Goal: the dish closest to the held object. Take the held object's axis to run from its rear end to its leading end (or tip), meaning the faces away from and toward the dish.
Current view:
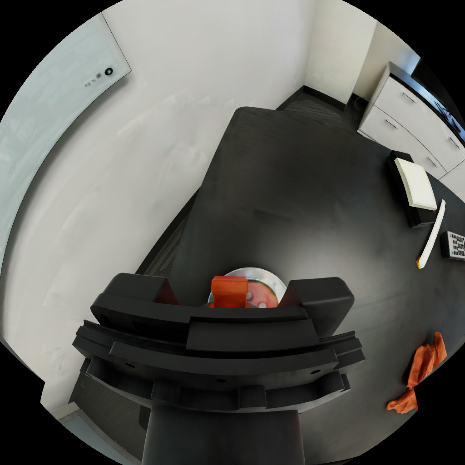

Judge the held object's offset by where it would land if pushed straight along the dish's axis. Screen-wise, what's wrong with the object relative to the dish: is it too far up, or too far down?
It's too far up on the screen.
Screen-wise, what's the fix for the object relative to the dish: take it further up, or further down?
Take it further down on the screen.
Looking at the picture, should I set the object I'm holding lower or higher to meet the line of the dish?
lower
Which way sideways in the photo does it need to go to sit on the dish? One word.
right
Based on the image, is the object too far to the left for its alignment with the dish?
Yes
